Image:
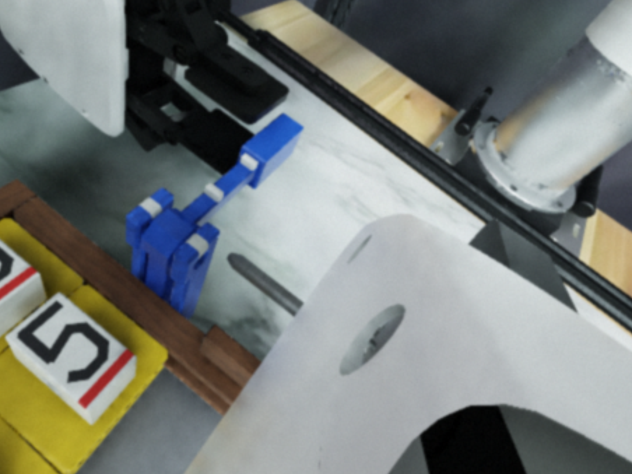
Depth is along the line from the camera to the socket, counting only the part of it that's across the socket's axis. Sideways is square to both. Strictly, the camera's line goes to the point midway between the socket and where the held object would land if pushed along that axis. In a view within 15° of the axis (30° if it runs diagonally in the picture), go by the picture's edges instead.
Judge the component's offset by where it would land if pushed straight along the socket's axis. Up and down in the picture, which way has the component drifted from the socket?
Up
